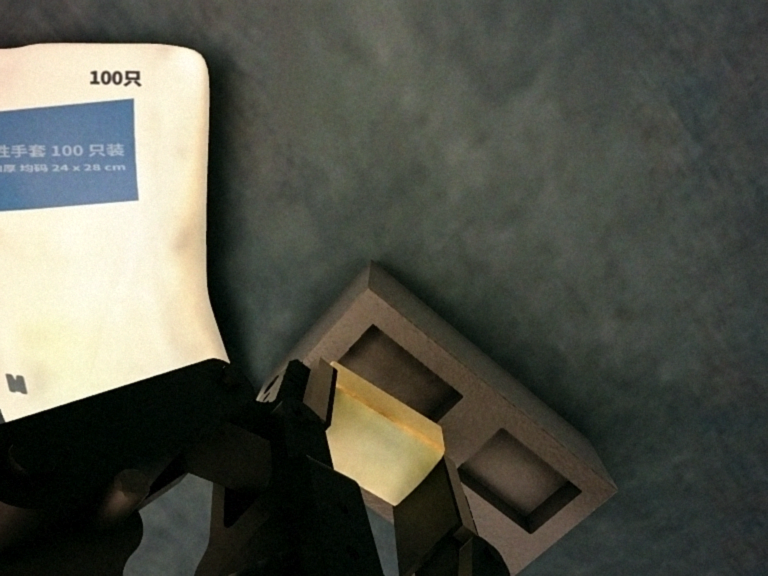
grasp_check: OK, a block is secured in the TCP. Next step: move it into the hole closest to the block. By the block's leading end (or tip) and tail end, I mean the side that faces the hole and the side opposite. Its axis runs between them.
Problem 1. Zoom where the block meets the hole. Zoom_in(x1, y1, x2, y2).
zoom_in(150, 170, 530, 550)
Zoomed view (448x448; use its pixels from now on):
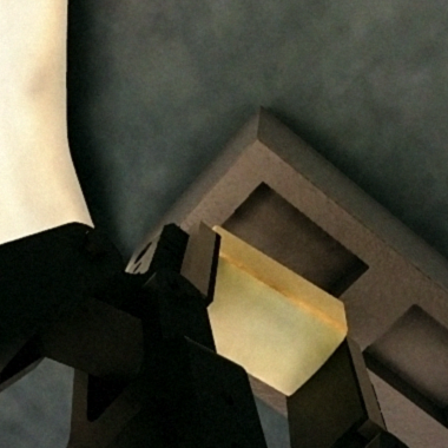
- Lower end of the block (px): [255, 294]
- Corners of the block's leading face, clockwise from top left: [216, 221], [342, 299], [292, 362], [168, 289]
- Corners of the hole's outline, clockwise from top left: [262, 180], [370, 267], [310, 325], [203, 244]
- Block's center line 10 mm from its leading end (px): [253, 315]
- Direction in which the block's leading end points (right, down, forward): [0.02, -0.30, 0.95]
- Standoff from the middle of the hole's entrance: 22 mm
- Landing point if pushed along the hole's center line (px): [259, 254]
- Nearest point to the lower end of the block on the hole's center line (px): [287, 296]
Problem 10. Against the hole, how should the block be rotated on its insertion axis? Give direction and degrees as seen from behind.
Clockwise 7°
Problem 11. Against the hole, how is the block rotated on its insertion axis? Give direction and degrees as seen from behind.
Anticlockwise 7°
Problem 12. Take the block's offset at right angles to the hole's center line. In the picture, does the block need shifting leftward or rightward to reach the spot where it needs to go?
It needs shifting rightward.
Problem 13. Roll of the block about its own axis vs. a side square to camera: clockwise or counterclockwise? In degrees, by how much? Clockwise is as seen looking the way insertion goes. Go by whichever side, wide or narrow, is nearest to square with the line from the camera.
29° clockwise
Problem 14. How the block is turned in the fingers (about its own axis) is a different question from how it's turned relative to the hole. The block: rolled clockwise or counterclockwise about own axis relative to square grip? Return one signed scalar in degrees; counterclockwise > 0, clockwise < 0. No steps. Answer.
7
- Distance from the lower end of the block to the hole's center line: 9 mm
